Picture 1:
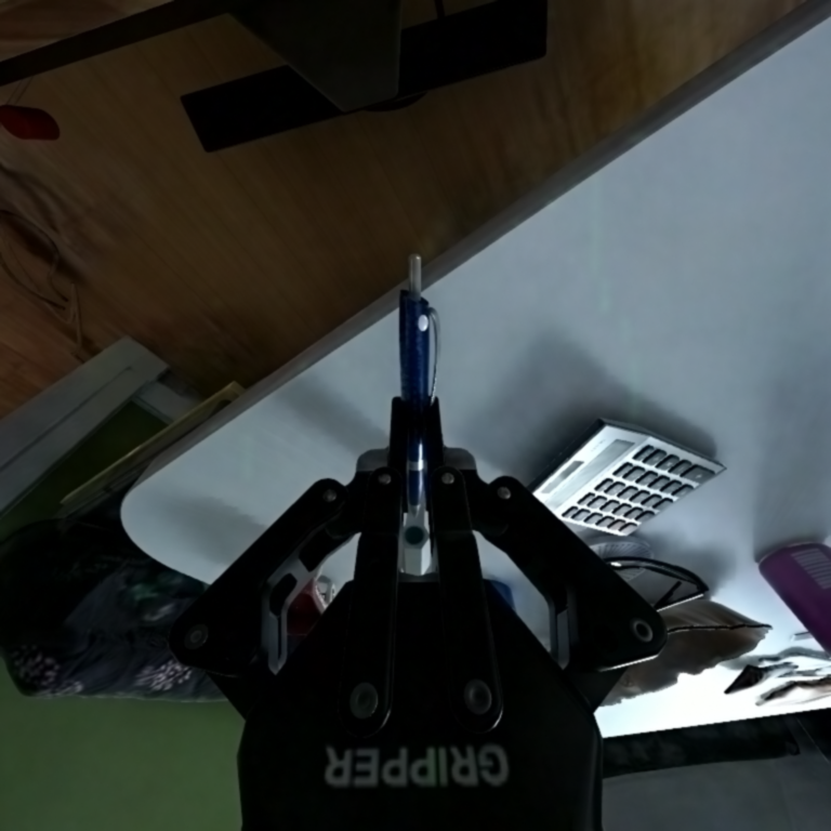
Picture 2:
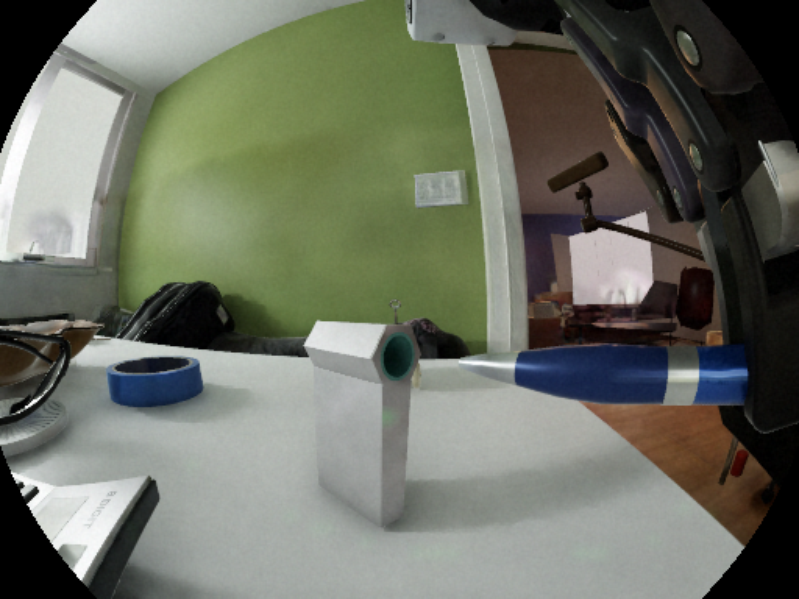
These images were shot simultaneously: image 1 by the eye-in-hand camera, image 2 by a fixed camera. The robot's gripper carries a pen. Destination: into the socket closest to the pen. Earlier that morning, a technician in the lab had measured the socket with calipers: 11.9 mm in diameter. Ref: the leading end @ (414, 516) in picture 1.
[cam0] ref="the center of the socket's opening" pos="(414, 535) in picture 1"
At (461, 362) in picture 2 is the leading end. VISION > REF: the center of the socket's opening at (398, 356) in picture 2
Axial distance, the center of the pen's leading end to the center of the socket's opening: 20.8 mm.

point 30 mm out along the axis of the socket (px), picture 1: (413, 505)
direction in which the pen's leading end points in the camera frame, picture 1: [0.00, 0.78, 0.62]
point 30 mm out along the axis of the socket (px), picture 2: (497, 368)
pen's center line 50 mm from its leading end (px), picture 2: (686, 375)
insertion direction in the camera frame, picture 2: [-0.73, 0.03, 0.68]
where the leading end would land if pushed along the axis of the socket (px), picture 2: (396, 354)
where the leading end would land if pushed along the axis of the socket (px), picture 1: (415, 536)
